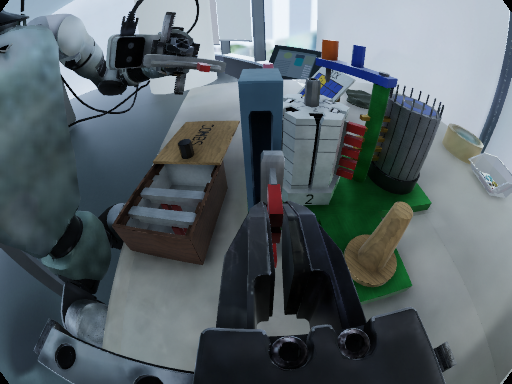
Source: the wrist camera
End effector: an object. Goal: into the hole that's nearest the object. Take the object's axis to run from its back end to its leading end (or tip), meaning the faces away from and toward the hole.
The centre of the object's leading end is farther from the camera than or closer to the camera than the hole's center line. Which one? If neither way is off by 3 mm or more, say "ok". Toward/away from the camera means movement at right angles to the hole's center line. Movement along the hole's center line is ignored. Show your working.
Leading end at (270, 203), hole at (262, 174)
Gap along the axis ≈ 7.9 mm
Pushed straight in, it lands at (269, 195)
Its miss has a component of 20.8 px farther from the camera
Scale that way ≈ 1.17 px/mm
Offset = 20.8 / 1.17 = 17.8 mm
Answer: farther
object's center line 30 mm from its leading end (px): (272, 243)
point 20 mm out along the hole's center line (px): (262, 197)
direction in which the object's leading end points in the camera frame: [0.00, -0.69, 0.72]
